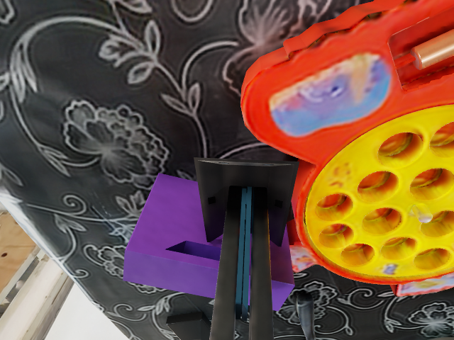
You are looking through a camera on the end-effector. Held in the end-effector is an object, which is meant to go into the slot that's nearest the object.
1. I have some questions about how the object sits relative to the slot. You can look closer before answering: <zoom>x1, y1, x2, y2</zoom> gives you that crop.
<zoom>120, 70, 380, 330</zoom>
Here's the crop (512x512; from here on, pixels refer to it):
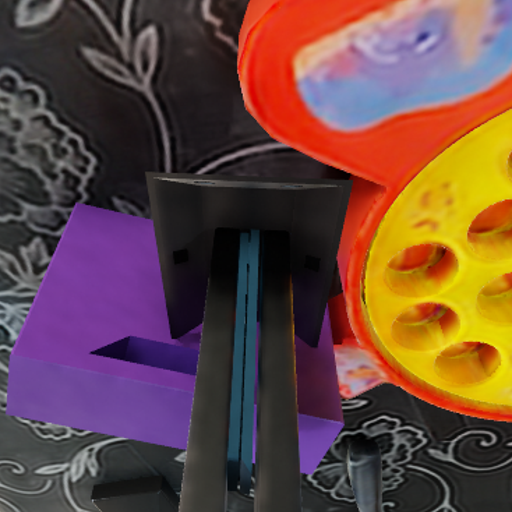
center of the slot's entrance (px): [165, 356]
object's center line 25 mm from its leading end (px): [245, 280]
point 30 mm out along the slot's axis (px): [189, 279]
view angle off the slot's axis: 39 deg
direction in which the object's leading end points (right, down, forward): [0.03, 0.68, 0.73]
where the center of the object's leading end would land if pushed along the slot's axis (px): [237, 345]
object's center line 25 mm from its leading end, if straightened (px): [270, 267]
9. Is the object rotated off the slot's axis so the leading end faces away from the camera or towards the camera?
away
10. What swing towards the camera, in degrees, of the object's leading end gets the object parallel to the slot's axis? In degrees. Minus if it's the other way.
15
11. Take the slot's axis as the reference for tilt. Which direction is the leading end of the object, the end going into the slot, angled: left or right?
right
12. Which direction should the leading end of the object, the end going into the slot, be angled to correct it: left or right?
left
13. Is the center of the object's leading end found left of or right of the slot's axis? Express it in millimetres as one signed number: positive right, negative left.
18.2
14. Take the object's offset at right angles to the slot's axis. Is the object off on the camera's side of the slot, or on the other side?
the other side
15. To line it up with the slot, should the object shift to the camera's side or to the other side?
the camera's side
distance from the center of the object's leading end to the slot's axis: 22.3 mm
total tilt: 19 deg
